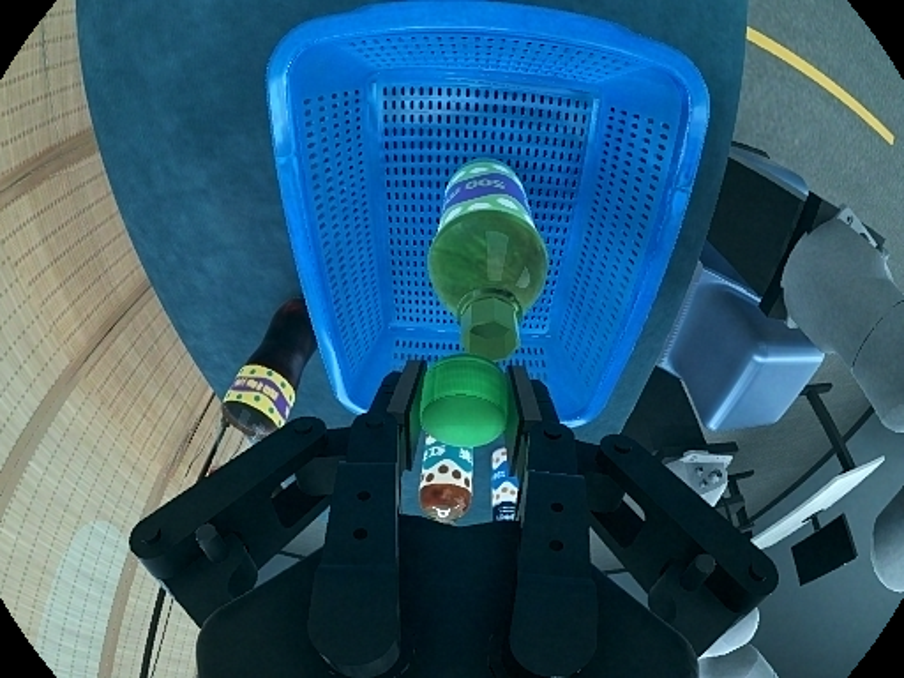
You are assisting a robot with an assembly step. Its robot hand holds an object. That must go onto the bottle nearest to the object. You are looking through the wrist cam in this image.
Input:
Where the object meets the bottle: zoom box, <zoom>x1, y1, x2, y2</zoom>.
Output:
<zoom>380, 280, 560, 460</zoom>
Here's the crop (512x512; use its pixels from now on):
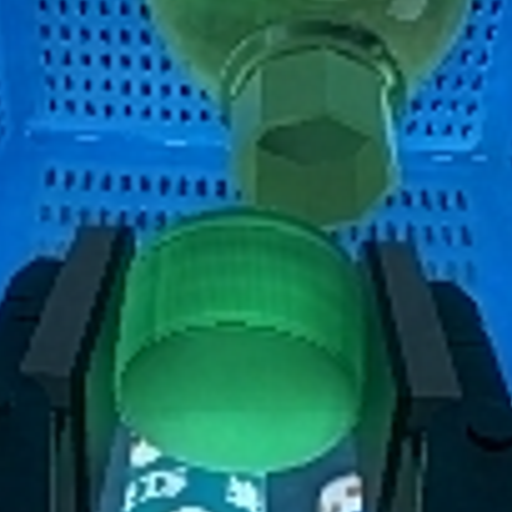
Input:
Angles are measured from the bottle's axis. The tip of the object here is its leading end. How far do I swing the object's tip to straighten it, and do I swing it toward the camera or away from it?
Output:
4°, toward the camera
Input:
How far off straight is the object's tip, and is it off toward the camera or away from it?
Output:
4°, away from the camera
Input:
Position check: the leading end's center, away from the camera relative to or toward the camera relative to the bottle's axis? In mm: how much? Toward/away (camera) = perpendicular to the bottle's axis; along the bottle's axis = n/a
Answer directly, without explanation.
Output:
0.8 mm toward
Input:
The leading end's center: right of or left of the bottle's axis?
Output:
left
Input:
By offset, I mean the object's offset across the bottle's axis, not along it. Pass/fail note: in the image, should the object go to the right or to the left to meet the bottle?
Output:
To the right
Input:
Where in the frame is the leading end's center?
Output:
(244, 295)
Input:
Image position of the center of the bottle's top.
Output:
(314, 175)
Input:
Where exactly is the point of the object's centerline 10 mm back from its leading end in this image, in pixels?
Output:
(240, 354)
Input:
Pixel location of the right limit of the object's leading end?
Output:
(363, 297)
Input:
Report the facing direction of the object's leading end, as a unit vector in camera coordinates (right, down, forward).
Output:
[0.07, -0.62, 0.78]
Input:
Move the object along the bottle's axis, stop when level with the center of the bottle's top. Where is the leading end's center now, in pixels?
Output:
(250, 170)
